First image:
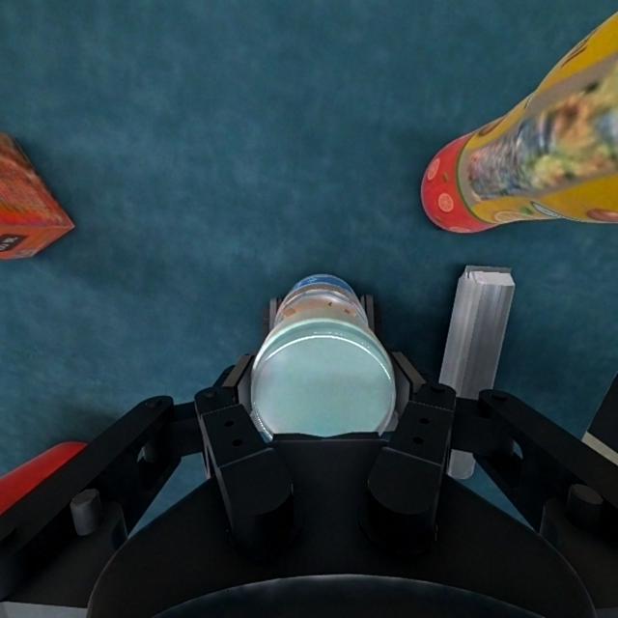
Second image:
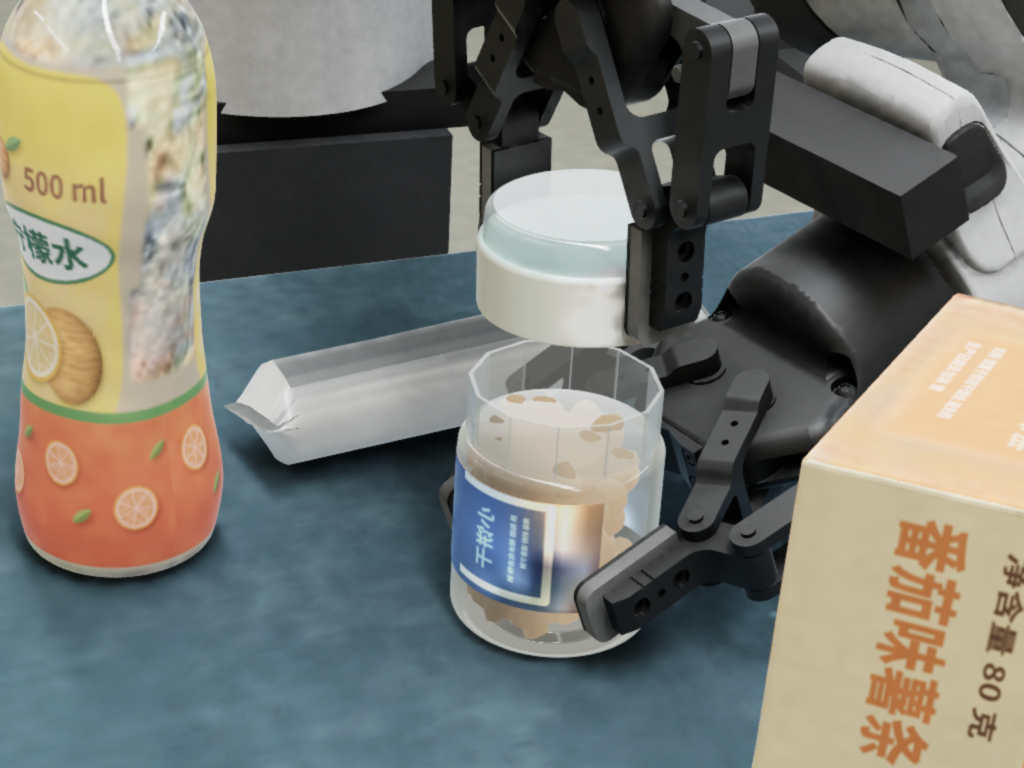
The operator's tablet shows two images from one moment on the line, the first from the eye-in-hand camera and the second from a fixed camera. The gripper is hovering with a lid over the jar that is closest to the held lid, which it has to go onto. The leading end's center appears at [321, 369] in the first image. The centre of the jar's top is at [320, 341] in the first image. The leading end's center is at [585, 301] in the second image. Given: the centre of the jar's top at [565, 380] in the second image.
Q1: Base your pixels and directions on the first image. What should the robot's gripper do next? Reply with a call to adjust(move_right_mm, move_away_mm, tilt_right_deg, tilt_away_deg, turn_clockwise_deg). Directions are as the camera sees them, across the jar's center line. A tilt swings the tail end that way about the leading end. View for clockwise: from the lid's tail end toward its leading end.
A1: adjust(-0.4, -6.3, -1, 1, 0)
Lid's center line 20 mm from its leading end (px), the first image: [322, 386]
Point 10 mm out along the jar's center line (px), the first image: [320, 347]
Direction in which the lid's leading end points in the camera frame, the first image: [0.02, -0.21, 0.98]
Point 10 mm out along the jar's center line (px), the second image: [567, 352]
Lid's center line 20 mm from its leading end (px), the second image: [587, 241]
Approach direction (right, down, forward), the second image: [-0.04, 0.89, 0.46]
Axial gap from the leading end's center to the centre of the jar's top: 25.9 mm
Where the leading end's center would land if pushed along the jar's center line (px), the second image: [581, 375]
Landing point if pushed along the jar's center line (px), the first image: [321, 351]
